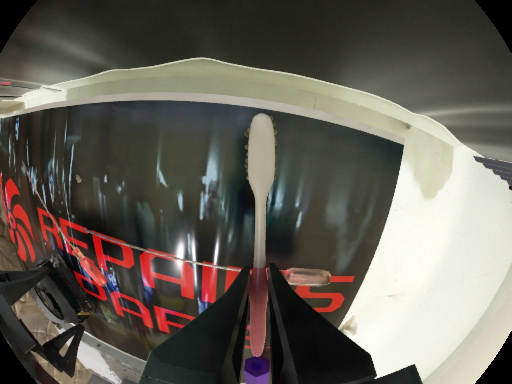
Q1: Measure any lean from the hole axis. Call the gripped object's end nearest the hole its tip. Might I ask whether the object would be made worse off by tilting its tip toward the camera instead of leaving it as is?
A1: No
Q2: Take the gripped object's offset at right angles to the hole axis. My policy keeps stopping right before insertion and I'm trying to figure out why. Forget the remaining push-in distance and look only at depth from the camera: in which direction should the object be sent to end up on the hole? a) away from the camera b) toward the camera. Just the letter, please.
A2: a
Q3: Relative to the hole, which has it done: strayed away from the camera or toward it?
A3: toward
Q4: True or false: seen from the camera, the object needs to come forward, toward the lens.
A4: False
